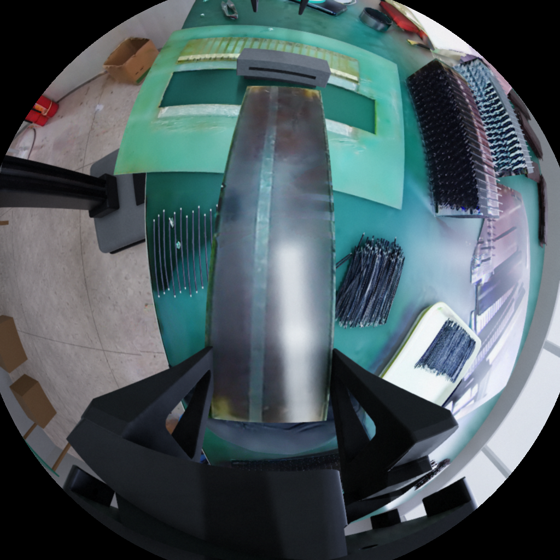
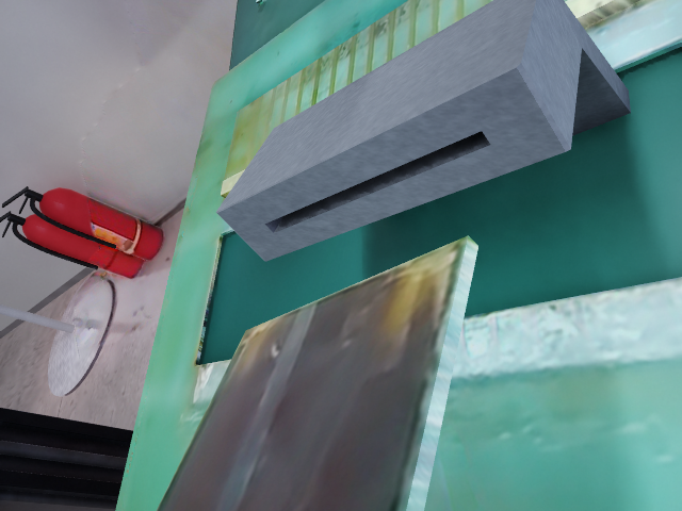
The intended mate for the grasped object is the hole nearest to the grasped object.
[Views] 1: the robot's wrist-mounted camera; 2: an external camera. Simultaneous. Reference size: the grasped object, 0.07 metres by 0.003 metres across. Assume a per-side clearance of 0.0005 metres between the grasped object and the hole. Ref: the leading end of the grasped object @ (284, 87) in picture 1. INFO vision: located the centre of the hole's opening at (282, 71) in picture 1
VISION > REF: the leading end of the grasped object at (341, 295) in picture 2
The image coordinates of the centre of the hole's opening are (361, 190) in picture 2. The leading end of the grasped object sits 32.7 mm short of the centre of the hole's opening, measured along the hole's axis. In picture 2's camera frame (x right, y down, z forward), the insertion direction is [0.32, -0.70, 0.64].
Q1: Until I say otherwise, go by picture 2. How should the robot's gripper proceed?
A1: Twist the grasped object 6° clockwise, as seen from its rear end. Shift the grasped object 0.0057 m left. Then guide it straight in.
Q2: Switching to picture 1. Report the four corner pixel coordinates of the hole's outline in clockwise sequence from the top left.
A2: (248, 66), (316, 76), (315, 79), (248, 69)
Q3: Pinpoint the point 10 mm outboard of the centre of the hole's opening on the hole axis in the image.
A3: (282, 75)
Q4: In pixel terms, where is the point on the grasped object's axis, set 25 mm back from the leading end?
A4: (283, 99)
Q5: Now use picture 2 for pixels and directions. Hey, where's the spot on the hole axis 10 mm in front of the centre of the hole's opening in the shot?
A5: (349, 216)
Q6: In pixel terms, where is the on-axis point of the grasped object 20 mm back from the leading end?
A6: (310, 373)
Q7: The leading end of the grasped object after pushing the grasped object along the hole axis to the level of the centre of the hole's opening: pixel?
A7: (382, 198)
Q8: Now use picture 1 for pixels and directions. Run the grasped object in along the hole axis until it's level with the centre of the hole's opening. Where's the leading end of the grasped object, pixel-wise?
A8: (285, 75)
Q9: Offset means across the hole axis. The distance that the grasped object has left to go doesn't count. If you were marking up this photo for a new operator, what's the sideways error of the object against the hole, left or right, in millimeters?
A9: Right, 3.1 mm
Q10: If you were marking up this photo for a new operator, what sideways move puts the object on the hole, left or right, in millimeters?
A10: Left, 3.1 mm
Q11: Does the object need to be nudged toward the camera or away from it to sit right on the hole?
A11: Toward it
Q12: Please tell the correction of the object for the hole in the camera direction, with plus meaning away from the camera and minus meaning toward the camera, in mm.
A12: -4.8 mm
